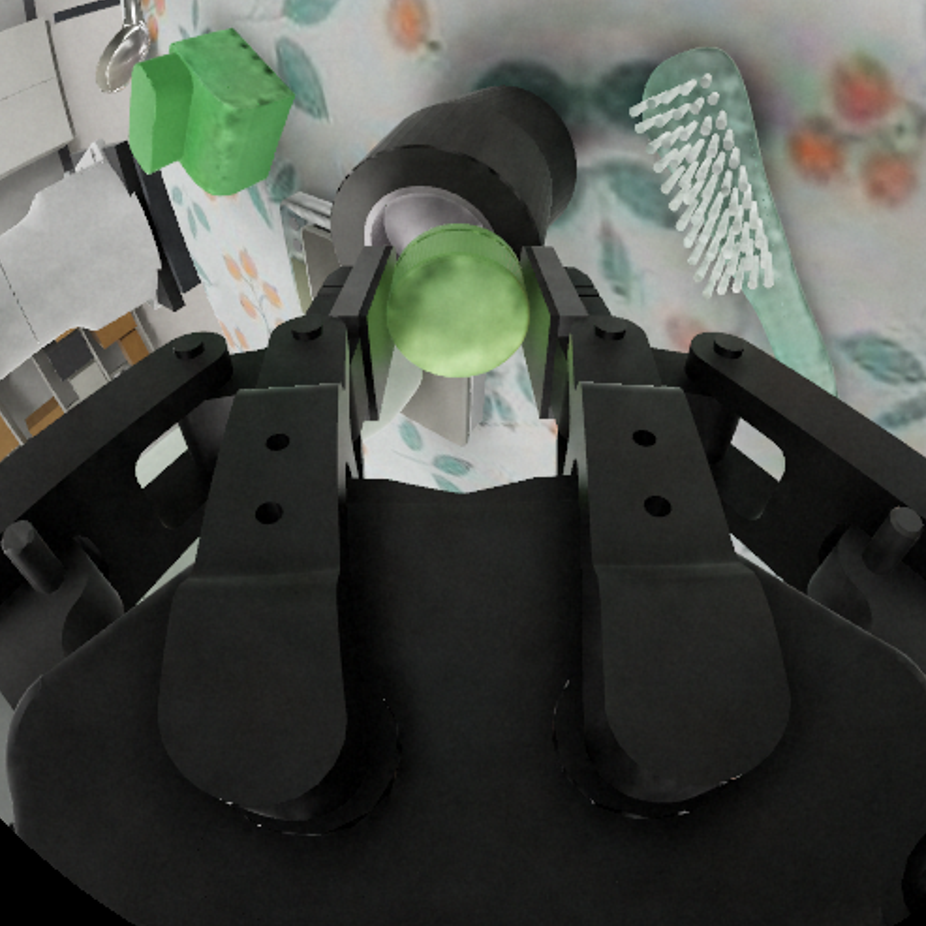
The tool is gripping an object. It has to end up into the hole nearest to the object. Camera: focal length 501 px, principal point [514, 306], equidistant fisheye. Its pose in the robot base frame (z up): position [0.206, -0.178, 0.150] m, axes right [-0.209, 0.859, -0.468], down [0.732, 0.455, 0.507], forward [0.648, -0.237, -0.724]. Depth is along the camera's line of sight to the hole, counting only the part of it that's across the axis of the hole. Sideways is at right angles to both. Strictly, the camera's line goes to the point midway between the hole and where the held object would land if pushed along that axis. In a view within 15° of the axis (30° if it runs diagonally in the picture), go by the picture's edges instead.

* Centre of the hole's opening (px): [429, 249]
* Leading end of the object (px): [457, 284]
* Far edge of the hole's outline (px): [411, 293]
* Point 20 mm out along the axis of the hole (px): [405, 298]
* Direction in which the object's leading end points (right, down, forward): [-0.11, -0.48, 0.87]
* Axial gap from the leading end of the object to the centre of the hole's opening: 13 mm

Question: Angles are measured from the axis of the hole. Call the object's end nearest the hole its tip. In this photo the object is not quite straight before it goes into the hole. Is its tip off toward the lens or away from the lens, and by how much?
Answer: Away from the lens, 16°

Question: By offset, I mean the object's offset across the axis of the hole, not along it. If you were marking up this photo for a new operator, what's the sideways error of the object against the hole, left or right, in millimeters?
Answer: Right, 10 mm

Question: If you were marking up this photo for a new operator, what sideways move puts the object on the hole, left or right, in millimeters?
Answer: Left, 10 mm

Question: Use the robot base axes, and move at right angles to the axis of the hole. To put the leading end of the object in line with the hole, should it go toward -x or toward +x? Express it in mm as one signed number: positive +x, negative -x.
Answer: +2

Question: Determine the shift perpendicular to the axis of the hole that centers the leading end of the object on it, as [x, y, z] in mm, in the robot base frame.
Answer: [1.7, -9.7, 3.5]

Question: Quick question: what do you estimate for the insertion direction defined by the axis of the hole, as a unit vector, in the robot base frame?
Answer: [0.00, -0.34, -0.94]

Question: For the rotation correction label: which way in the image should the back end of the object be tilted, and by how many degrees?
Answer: Left, 9°

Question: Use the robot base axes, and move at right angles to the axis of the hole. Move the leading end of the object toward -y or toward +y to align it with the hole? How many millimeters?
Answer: -y, 10 mm

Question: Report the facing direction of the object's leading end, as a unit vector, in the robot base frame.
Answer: [0.23, -0.52, -0.82]
